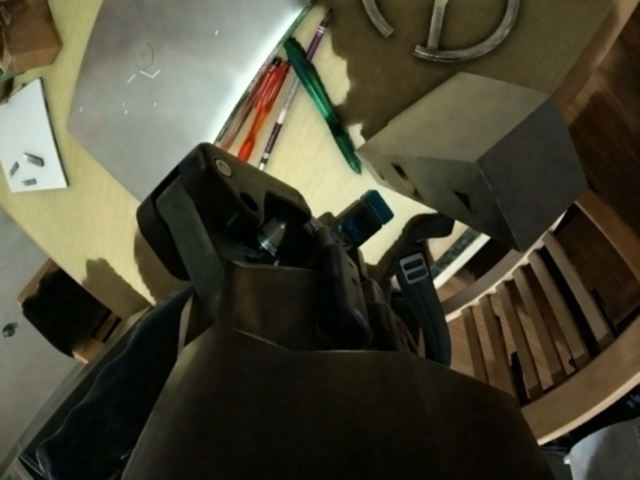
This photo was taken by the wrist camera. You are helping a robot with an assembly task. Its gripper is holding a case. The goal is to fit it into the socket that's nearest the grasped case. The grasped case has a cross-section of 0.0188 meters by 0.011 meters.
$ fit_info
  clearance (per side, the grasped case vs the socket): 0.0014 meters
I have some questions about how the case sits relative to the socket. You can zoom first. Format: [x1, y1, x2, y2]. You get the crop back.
[310, 130, 440, 260]
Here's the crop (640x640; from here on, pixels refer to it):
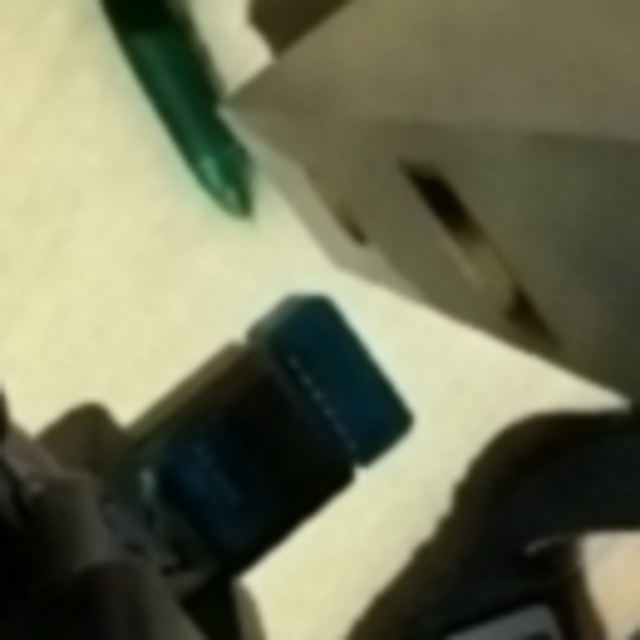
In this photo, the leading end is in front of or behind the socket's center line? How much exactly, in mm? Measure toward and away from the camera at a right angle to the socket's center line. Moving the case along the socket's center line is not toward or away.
Can't tell exactly from this view: probably between 6 mm in front and 5 mm behind. I'd look again from closer, or from another side.
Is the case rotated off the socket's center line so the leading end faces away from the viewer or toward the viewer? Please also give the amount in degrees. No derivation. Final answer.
9 degrees away
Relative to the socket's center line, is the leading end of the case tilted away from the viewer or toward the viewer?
away
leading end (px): (359, 354)
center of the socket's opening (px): (478, 253)
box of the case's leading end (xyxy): [294, 286, 425, 424]
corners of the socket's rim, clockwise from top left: (405, 172), (443, 179), (553, 338), (509, 320)
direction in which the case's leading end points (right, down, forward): [0.77, -0.64, 0.04]
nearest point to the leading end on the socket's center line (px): (356, 350)
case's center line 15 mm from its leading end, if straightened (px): (253, 438)
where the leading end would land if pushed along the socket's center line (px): (481, 256)
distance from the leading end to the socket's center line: 1 mm
